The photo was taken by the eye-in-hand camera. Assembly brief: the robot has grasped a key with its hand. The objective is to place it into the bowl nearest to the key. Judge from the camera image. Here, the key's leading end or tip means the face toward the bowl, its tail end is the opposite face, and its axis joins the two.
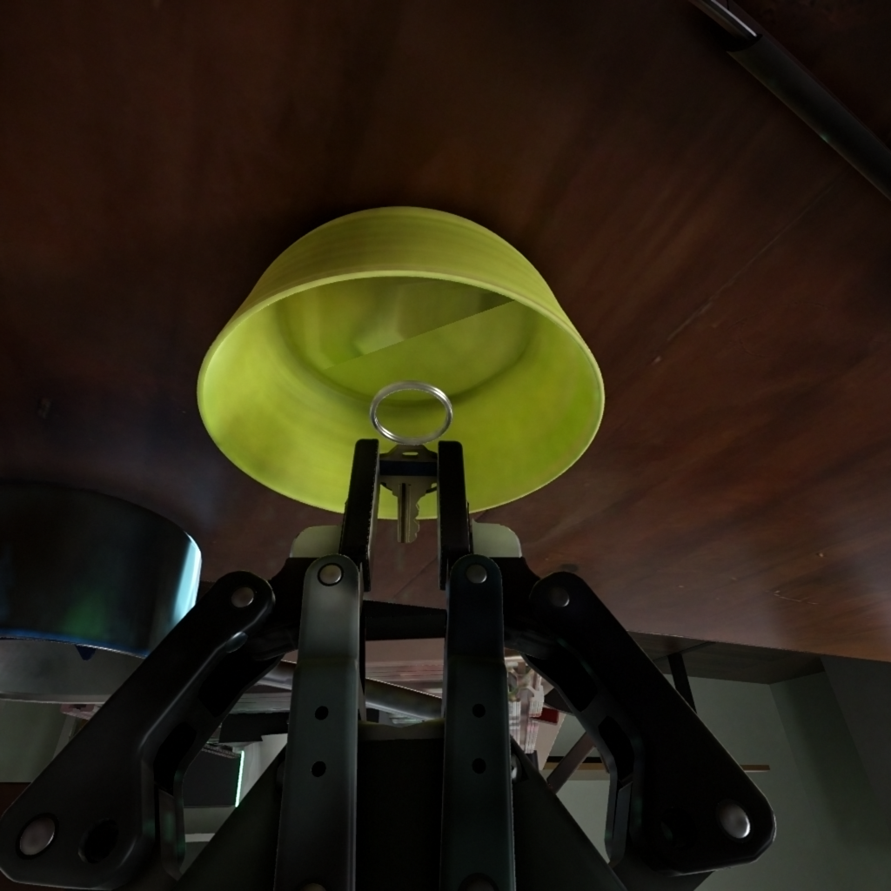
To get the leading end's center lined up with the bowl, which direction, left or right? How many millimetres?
2 mm left
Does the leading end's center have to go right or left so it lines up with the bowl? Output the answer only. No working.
left
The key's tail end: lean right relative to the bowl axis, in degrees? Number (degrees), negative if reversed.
-0.6
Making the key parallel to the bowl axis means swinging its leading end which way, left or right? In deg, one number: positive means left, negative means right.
+0.6
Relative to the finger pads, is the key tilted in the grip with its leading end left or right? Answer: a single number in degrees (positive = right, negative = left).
-0.3
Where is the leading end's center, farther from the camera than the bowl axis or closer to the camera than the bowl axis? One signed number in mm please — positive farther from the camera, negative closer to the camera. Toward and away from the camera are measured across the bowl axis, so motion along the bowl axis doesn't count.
-6
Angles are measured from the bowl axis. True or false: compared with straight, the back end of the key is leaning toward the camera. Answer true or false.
true
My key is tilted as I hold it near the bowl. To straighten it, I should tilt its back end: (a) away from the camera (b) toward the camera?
a
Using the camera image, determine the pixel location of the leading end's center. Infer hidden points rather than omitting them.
(411, 441)
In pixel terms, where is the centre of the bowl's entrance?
(405, 431)
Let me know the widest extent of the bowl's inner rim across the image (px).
395
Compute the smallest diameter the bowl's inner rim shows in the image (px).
239
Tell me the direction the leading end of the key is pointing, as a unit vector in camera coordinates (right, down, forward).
[-0.03, -0.72, 0.69]
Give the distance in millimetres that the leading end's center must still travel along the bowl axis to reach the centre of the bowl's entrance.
8 mm
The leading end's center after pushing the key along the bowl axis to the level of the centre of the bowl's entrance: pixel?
(411, 418)
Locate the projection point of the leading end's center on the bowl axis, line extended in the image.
(405, 453)
